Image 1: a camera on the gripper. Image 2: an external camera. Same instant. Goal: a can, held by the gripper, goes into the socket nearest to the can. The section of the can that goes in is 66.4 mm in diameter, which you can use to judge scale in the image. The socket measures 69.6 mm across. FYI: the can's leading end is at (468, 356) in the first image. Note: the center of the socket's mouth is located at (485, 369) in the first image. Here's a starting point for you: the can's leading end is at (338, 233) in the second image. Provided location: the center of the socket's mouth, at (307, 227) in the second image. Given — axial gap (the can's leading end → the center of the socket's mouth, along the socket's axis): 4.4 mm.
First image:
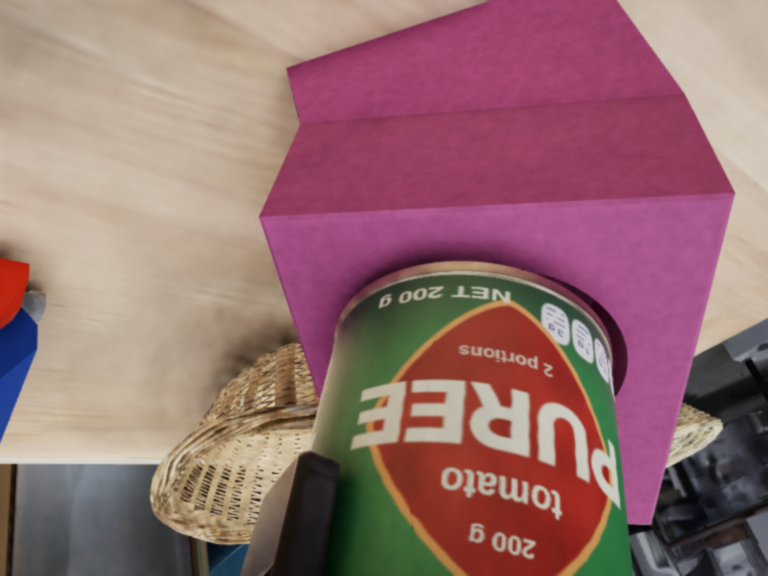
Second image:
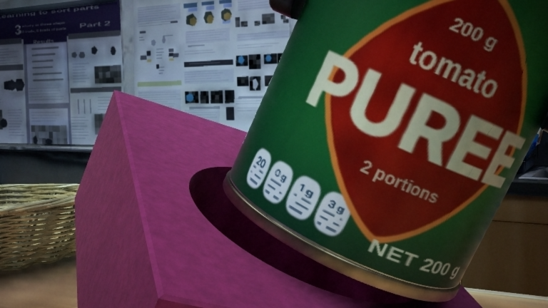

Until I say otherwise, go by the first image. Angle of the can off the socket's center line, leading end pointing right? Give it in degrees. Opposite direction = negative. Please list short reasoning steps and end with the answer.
Leading end at (468, 356)
50 mm back along its center line: (453, 564)
If it were straight, that would be at (463, 555)
The difference has a component of 10.1 px left
At about 5.31 px/mm, that's 10.1 / 5.31 = 1.9 mm
Its rear end leans asin(1.9 / 50) = 2° that way, so its leading end points right
Final answer: 2

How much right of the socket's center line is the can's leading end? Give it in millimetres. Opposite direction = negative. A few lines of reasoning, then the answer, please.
Leading end at (468, 356), socket at (485, 369)
Gap along the axis ≈ 4.4 mm
Pushed straight in, it lands at (469, 343)
Its miss has a component of 16.7 px left
Scale that way ≈ 3.98 px/mm
Offset = 16.7 / 3.98 = 4.2 mm
Final answer: -4.2

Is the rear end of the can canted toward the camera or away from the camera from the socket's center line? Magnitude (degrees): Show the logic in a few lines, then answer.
Leading end at (468, 356)
50 mm back along its center line: (453, 564)
If it were straight, that would be at (463, 555)
The difference has a component of 10.8 px away from the camera
At about 2.46 px/mm, that's 10.8 / 2.46 = 4.4 mm
Its rear end leans asin(4.4 / 50) = 5° that way, so its leading end points toward the camera
Final answer: 5 degrees away

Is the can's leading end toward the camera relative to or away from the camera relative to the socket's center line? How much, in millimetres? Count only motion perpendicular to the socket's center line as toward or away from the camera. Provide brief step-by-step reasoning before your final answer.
The first image: leading end at (468, 356), socket at (485, 369)
The second image: leading end at (338, 233), socket at (307, 227)
Let g be the gap along the axis, d the offset away from the first image's camera, and s the offset to the right in the first image
s ≈ -4.2 mm
In the first image it looks -3.0 mm out along the axis: 0.75 g + 0.66 d + 0.01 s = -3.0
In the second image it looks 1.9 mm out along the axis: 0.94 g + 0.3 d - 0.15 s = 1.9
Solving: g = 4.4 mm, d = -9.4 mm
Final answer: 9.4 mm toward
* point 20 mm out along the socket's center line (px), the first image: (485, 433)
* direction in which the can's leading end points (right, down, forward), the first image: [0.15, -0.73, 0.67]
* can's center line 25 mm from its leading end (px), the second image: (379, 148)
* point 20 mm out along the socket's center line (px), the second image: (338, 163)
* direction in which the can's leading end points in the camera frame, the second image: [-0.40, 0.90, 0.17]
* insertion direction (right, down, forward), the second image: [-0.39, 0.88, 0.26]
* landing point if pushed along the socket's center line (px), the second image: (331, 247)

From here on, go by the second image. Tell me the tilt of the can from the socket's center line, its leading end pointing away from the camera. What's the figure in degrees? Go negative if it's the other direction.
-5

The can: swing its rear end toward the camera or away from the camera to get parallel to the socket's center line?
toward

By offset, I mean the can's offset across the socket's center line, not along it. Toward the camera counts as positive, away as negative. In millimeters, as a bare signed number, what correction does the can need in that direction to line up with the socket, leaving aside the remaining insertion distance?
-6.5

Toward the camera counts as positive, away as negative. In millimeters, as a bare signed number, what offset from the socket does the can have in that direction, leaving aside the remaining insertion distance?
6.5
